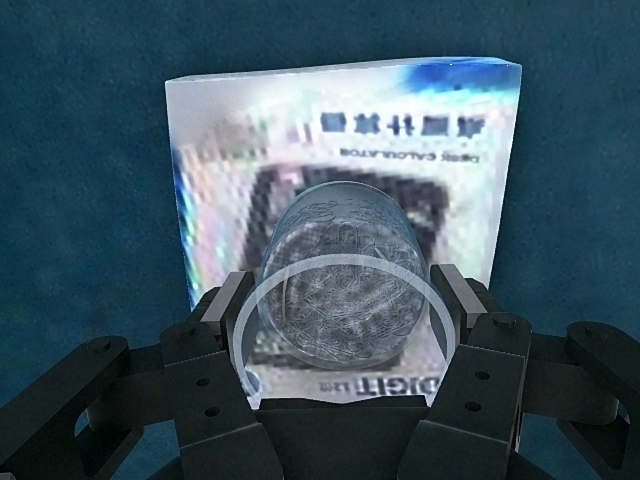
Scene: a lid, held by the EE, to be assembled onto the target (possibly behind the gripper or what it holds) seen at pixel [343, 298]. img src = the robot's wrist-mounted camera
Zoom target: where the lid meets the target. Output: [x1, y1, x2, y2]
[150, 170, 460, 480]
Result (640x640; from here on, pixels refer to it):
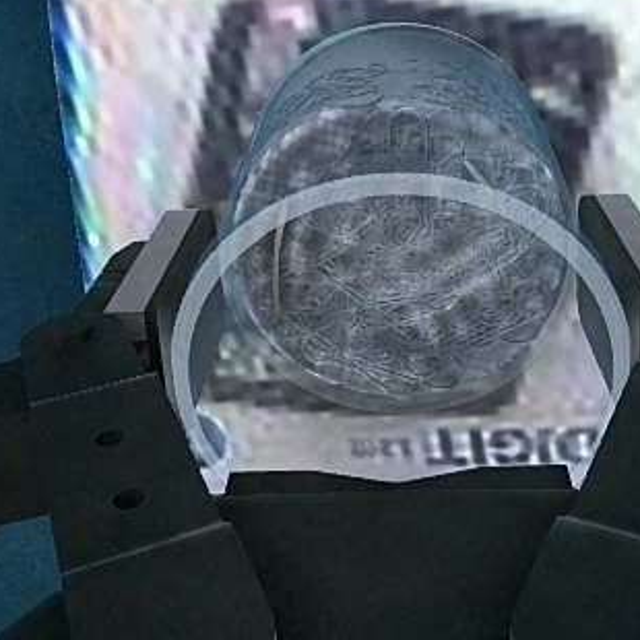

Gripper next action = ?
It's lined up and straight, so push it straight on.

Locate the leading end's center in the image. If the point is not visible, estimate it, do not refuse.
(398, 350)

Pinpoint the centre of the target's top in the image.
(398, 266)

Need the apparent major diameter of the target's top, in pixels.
368 px

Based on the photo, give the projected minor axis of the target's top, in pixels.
321 px

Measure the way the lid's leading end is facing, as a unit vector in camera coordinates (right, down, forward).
[0.03, -0.41, 0.91]

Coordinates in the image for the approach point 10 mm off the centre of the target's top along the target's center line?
(399, 299)

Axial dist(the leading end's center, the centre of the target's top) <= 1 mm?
No

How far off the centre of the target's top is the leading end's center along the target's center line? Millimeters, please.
24 mm

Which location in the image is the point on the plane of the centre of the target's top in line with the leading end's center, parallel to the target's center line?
(397, 264)
